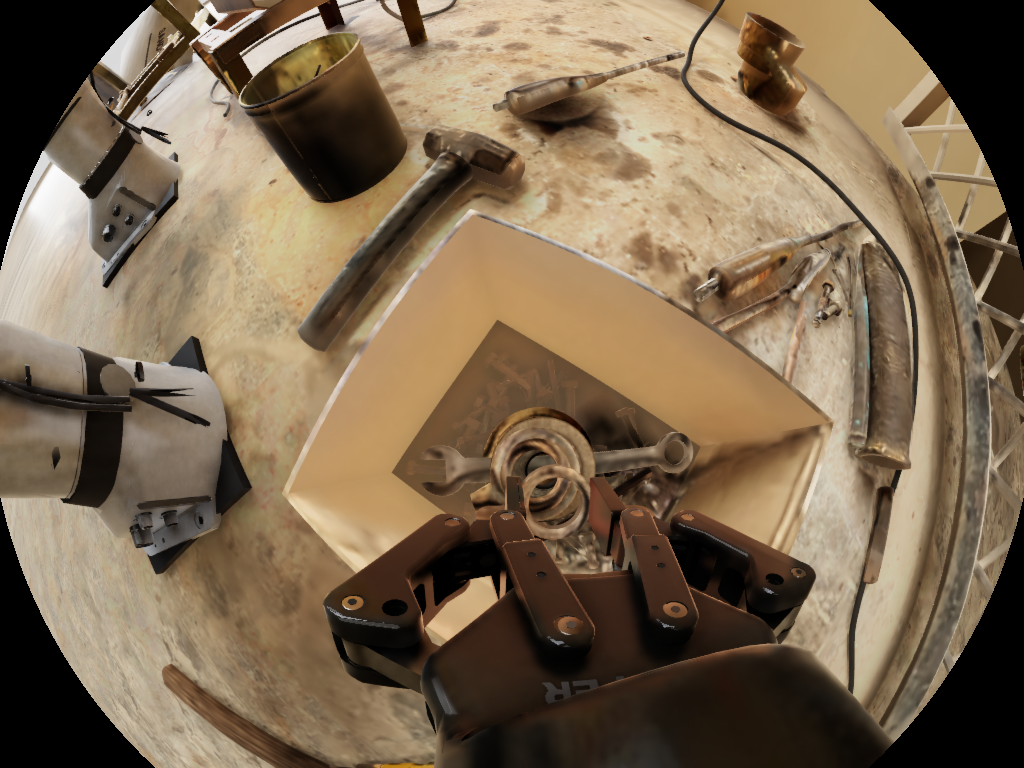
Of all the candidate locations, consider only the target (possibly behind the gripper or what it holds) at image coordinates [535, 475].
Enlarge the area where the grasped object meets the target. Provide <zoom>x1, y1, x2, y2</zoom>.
<zoom>460, 400, 640, 580</zoom>
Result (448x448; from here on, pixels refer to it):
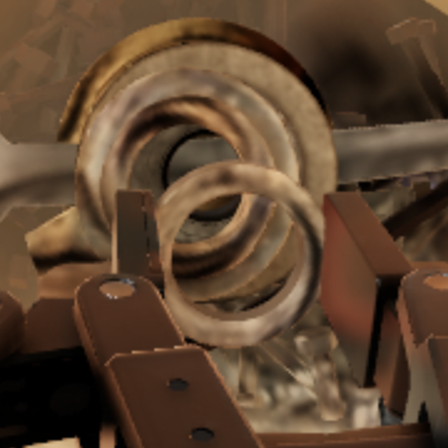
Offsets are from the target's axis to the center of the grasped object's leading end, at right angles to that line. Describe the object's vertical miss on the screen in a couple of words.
Too far down
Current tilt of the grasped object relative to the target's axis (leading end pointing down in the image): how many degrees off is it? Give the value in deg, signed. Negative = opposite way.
-7.5
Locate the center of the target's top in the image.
(186, 188)
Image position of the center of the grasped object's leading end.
(233, 251)
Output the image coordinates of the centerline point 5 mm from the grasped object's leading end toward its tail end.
(237, 258)
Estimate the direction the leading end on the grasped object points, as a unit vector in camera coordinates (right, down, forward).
[-0.04, 0.06, 1.00]
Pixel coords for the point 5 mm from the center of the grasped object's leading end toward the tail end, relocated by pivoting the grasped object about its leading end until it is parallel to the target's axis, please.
(236, 254)
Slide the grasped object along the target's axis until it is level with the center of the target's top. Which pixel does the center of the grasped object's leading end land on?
(232, 249)
